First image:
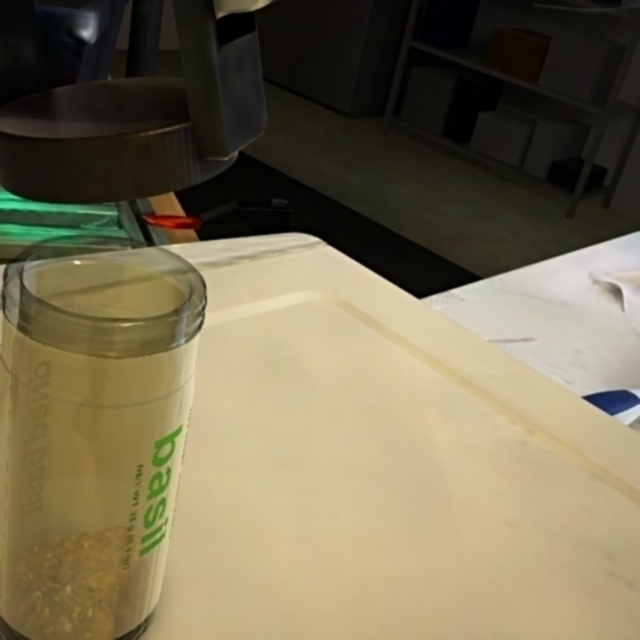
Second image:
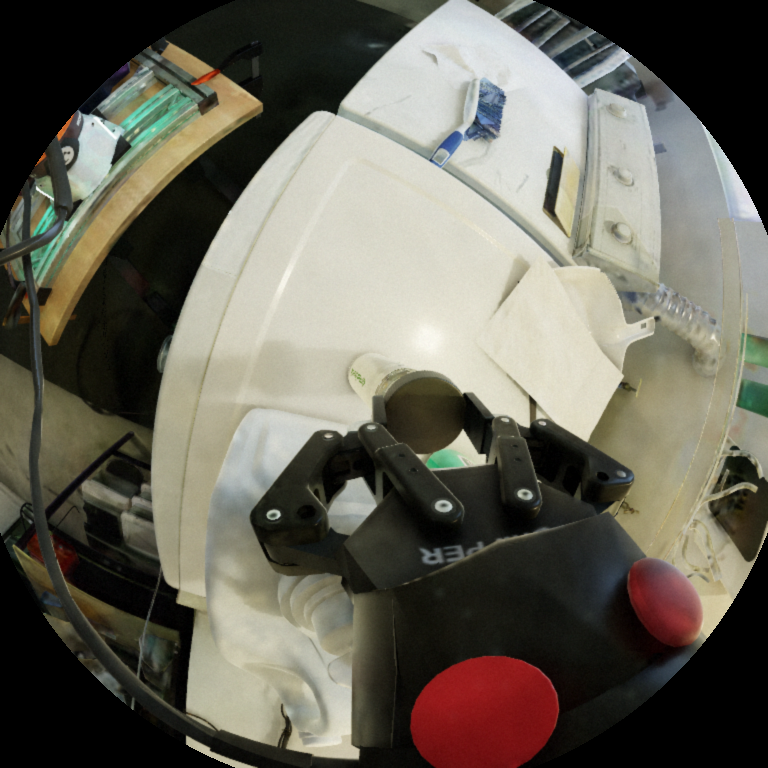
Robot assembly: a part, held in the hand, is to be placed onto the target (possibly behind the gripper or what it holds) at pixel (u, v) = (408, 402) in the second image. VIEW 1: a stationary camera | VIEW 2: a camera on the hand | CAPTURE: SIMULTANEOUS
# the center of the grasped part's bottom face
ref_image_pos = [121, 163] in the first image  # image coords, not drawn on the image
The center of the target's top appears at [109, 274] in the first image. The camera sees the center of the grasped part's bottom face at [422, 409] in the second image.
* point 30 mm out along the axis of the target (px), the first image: [121, 149]
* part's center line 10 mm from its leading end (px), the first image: [113, 117]
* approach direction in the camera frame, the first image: [-0.20, 0.86, 0.46]
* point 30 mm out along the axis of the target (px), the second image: [427, 415]
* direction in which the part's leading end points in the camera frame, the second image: [-0.08, -0.33, 0.94]
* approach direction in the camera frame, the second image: [-0.31, -0.22, 0.93]
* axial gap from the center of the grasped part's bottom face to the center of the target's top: 26 mm
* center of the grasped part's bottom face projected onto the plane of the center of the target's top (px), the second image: [406, 398]
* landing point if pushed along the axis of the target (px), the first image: [110, 268]
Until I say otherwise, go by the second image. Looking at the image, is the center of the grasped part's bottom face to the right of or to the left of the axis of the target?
left
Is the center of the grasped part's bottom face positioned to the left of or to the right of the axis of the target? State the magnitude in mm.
left, 2 mm
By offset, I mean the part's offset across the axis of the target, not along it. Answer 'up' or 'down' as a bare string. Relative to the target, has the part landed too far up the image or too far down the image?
up
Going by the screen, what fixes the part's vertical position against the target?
Bring it lower
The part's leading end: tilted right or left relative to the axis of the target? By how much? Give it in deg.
right, 13°
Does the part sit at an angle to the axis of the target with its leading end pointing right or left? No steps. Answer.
right
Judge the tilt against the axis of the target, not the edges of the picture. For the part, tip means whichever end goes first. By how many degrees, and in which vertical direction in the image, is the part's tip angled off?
6° up
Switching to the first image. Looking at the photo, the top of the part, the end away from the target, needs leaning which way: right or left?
right
